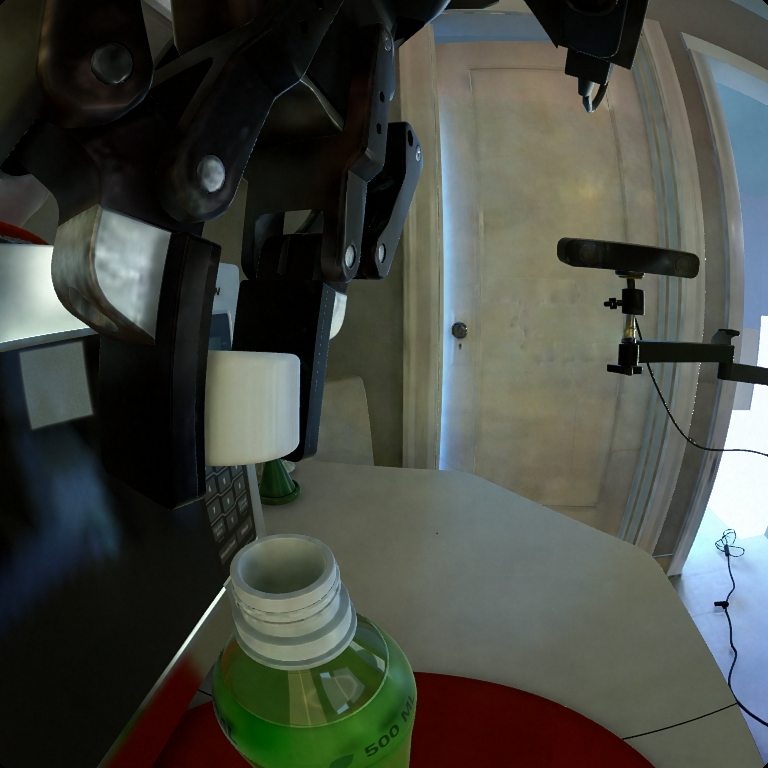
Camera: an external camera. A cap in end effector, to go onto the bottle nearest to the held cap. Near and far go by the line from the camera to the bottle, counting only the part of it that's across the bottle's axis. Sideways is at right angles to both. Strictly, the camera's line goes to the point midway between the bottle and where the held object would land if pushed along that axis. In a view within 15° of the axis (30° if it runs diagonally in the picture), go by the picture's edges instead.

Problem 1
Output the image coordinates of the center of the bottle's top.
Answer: (281, 562)
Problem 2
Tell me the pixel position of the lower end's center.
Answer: (220, 445)
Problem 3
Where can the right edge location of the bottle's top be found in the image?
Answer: (333, 552)
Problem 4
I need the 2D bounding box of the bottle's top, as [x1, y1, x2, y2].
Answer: [229, 532, 335, 599]
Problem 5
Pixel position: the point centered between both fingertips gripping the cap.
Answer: (217, 467)
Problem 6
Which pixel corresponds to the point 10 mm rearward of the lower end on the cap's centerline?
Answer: (219, 392)
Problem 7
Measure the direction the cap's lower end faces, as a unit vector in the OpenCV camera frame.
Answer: [-0.04, 1.00, 0.05]
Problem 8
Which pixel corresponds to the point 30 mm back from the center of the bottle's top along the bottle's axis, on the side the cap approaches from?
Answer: (262, 444)
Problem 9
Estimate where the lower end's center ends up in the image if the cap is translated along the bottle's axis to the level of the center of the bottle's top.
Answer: (248, 576)
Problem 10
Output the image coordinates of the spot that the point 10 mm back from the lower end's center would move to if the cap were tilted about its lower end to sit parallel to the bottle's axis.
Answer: (213, 393)
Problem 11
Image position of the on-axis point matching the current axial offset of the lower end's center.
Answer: (261, 435)
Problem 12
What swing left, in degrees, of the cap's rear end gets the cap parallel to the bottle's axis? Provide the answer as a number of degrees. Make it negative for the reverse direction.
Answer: 7
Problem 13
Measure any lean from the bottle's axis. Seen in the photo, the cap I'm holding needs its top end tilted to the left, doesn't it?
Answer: Yes
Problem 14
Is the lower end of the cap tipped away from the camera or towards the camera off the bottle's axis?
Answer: towards
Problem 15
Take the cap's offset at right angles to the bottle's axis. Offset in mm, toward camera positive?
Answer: 2.9 mm
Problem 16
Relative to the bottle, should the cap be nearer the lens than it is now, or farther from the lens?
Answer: Farther
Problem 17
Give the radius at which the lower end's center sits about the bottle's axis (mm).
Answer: 8.7
